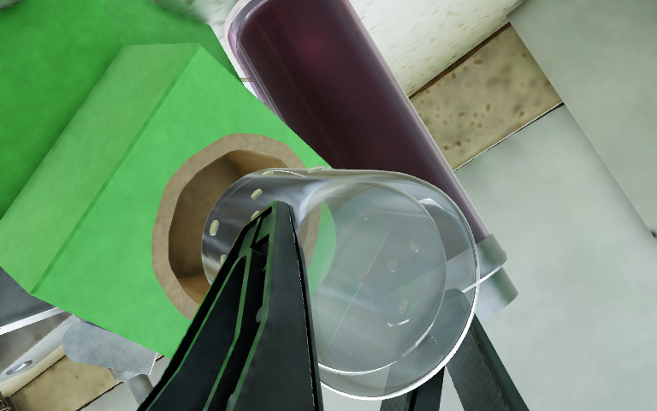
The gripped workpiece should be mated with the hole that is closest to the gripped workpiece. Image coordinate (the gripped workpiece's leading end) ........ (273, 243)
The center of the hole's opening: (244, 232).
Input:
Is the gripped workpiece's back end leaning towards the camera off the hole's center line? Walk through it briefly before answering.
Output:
If it were straight, the gripped workpiece would be seen about 39° from end-on
It's seen about 25° from end-on
Its back end leans 39 - 25 = 14° towards the camera, so its leading end points away from the camera
Answer: Yes

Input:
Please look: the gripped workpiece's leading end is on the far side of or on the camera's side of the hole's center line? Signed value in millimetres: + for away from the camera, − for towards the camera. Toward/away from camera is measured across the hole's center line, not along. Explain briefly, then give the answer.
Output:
Leading end at (273, 243), hole at (244, 232)
Gap along the axis ≈ 15.0 mm
Pushed straight in, it lands at (244, 232)
Its miss has a component of 0.1 px away from the camera
Scale that way ≈ 2.68 px/mm
Offset = 0.1 / 2.68 = 0.0 mm
Answer: 0.0
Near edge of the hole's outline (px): (174, 205)
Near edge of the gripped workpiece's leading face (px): (205, 217)
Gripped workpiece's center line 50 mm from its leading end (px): (363, 278)
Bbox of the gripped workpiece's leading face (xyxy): [200, 168, 338, 316]
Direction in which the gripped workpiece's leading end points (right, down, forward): [-0.47, -0.10, 0.88]
